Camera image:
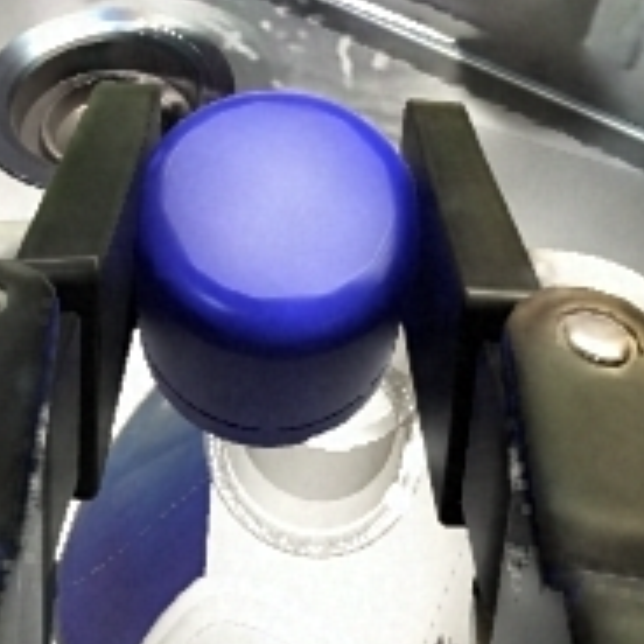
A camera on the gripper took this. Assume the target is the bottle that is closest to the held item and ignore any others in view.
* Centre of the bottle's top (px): (330, 341)
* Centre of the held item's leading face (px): (268, 307)
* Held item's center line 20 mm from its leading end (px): (278, 203)
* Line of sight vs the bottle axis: 32°
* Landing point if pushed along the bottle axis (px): (262, 365)
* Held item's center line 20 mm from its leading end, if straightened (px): (280, 190)

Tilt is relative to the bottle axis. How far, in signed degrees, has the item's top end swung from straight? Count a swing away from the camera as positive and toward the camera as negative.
-4°

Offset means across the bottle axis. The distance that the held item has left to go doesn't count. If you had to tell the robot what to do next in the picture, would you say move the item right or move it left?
I'd say move it right.

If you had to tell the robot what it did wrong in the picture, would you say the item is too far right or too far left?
I'd say it's too far left.

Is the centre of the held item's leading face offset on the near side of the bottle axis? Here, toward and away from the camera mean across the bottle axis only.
Yes

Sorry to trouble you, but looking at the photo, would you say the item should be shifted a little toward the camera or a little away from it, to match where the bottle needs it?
away
